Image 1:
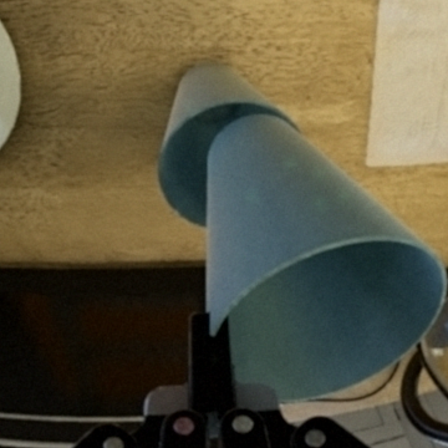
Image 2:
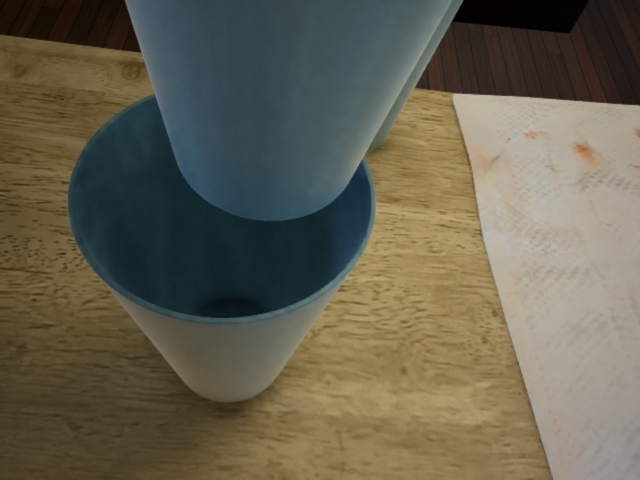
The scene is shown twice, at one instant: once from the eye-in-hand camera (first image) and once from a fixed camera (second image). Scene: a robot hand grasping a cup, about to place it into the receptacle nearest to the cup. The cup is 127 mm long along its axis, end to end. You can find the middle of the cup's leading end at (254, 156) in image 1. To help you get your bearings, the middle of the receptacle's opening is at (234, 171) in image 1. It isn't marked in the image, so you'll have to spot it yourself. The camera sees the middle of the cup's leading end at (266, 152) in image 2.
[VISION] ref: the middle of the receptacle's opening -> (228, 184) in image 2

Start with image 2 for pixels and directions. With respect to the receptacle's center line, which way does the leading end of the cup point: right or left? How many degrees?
Left, 1°
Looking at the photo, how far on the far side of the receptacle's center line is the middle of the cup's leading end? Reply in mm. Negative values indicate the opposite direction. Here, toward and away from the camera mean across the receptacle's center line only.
10.5
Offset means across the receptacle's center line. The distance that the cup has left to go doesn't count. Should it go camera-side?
Yes.
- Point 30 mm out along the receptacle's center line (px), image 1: (243, 200)
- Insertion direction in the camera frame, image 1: [-0.17, -0.48, 0.86]
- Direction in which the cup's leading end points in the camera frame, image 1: [-0.19, -0.48, 0.86]
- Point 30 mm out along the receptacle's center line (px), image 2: (227, 108)
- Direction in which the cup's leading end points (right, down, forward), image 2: [-0.15, 0.54, 0.83]
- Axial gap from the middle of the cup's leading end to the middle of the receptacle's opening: 3.1 mm
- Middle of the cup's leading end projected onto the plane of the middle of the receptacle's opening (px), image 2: (265, 159)
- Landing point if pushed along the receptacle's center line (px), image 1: (253, 153)
